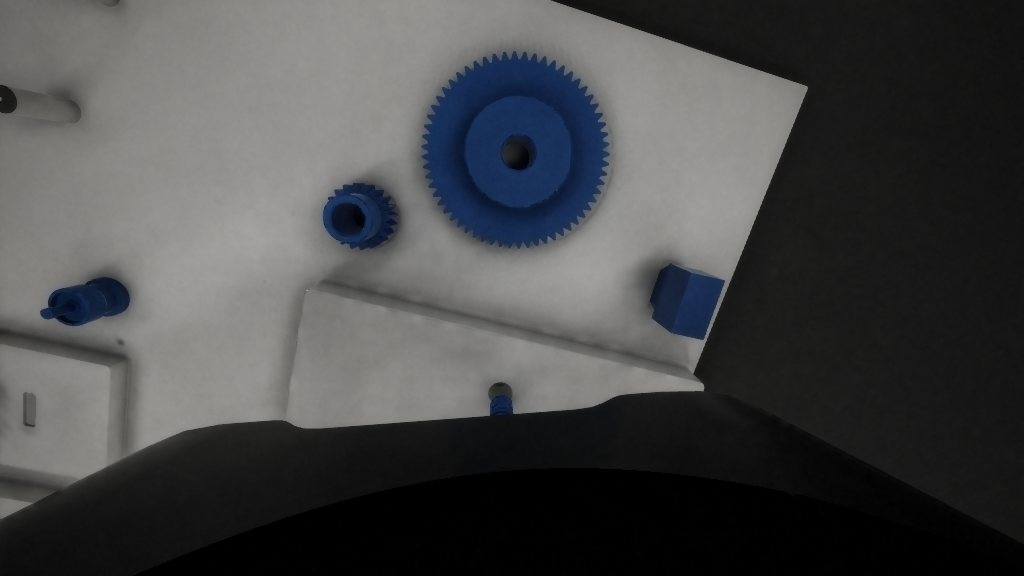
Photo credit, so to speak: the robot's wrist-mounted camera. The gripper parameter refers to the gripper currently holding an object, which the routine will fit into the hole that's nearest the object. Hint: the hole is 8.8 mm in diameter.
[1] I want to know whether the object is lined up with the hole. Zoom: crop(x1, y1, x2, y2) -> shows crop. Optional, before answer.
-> crop(450, 350, 550, 450)
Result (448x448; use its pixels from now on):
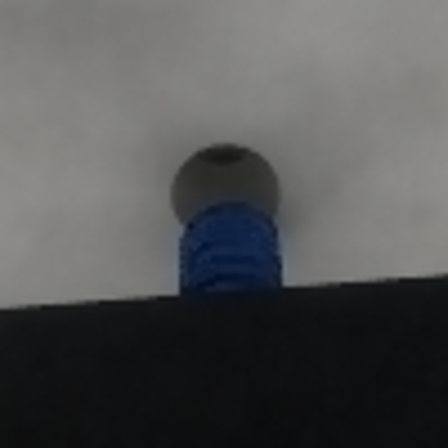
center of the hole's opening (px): (225, 195)
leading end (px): (229, 243)
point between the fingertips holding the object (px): (213, 360)
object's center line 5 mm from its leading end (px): (230, 276)
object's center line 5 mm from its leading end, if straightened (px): (231, 275)
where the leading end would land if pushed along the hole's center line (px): (228, 223)

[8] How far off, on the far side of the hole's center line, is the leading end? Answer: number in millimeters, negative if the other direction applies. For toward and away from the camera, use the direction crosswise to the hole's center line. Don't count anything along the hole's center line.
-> 3

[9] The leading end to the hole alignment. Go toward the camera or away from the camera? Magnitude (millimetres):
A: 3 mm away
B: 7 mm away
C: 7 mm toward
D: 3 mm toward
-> D

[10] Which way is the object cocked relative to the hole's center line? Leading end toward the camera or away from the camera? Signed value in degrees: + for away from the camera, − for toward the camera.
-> -1

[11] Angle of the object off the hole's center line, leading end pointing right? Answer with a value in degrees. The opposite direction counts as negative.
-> 0
